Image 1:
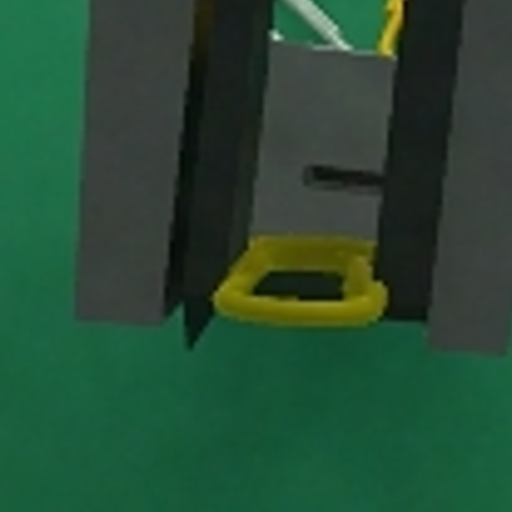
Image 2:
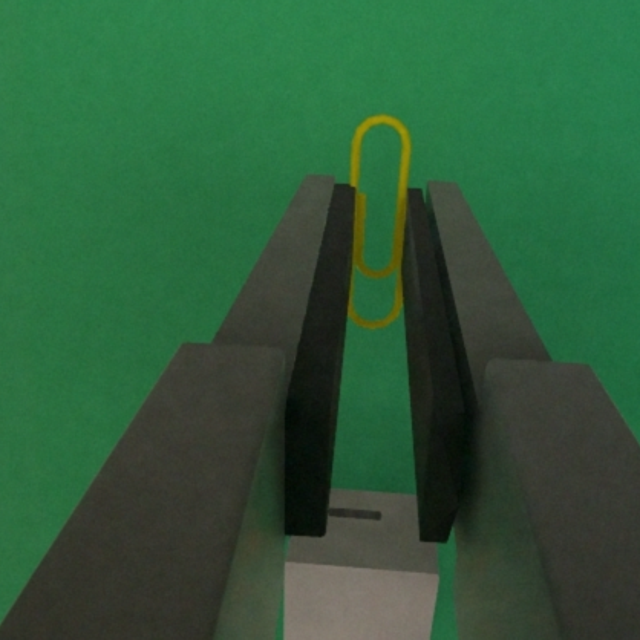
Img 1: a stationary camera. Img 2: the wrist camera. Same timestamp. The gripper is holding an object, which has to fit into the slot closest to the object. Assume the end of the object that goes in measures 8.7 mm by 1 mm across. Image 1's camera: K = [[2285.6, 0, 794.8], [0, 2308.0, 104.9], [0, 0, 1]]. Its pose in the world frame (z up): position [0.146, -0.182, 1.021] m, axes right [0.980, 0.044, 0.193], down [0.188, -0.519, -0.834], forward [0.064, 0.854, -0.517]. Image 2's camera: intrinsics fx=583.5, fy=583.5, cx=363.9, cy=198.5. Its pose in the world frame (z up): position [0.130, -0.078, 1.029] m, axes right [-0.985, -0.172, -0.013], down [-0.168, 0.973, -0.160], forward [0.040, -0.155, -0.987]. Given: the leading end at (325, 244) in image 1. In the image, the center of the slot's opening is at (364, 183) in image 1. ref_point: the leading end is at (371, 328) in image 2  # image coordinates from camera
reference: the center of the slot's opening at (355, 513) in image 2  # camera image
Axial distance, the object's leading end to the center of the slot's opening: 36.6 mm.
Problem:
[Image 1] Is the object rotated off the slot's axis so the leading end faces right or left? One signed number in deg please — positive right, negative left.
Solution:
0

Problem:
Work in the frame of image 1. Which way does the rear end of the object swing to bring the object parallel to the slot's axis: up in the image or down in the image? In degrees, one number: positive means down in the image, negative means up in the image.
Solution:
-1

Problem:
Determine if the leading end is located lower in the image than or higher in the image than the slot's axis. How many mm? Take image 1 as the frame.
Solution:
1.9 mm lower

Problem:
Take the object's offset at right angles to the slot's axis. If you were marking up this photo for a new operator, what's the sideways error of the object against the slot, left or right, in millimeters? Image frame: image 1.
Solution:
Left, 0.8 mm

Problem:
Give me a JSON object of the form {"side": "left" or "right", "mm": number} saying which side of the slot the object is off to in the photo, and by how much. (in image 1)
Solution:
{"side": "left", "mm": 0.8}
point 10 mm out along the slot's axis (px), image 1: (358, 189)
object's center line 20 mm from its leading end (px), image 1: (301, 282)
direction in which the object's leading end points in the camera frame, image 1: [-0.14, -0.03, 0.99]
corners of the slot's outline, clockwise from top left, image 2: (328, 507), (382, 511), (382, 520), (327, 516)
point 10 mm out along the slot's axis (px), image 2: (358, 470)
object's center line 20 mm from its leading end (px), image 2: (380, 205)
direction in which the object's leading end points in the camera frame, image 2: [-0.06, 0.93, 0.37]
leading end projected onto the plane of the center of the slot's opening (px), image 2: (358, 504)
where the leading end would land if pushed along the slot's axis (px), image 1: (353, 208)

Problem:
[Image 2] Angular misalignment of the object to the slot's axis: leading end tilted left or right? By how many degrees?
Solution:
0°
